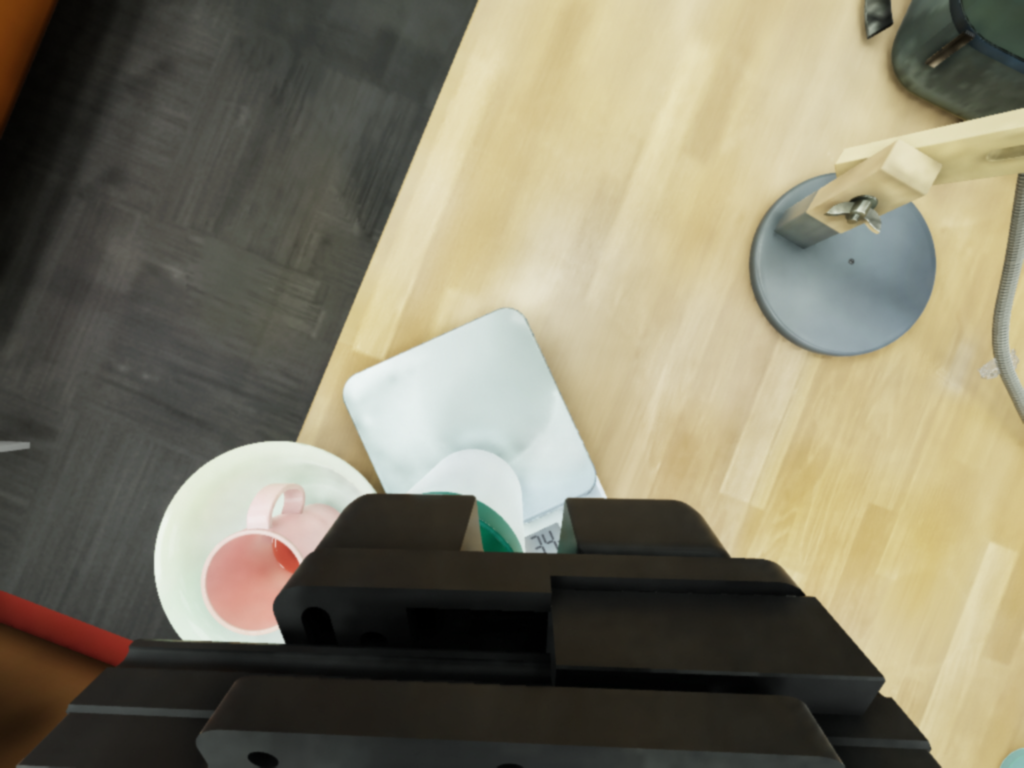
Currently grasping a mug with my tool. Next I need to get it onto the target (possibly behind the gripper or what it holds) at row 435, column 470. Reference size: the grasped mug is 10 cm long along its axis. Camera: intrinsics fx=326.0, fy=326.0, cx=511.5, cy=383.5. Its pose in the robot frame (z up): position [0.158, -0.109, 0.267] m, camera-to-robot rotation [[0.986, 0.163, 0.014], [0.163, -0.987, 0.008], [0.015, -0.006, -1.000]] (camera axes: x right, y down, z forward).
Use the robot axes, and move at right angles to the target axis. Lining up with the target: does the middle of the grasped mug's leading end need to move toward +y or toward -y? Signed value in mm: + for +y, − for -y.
+37.2
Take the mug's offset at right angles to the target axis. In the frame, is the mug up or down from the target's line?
It's down from the line in the frame.
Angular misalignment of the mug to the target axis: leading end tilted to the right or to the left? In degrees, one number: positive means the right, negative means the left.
+3.6
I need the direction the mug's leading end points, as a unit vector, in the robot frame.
[0.05, 0.08, -1.00]
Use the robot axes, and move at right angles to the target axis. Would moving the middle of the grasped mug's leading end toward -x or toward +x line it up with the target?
-x
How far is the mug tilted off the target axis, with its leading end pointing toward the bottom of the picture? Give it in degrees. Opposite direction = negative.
-4.0
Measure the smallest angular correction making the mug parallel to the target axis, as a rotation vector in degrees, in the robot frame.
[-5, 3, 0]
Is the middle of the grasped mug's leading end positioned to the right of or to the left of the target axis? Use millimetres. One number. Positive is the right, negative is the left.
+4.5
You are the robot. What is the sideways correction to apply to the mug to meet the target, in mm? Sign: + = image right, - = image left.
-4.5 mm
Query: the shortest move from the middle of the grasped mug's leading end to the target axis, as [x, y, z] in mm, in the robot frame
[-10.7, 37.2, 0.0]
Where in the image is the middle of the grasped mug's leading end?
(474, 495)
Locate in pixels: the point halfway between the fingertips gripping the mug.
(519, 561)
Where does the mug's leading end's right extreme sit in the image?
(521, 496)
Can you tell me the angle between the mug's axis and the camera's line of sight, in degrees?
24.3
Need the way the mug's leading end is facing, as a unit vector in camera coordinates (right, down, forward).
[0.05, -0.06, 1.00]
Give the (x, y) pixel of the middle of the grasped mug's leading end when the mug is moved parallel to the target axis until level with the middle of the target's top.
(476, 488)
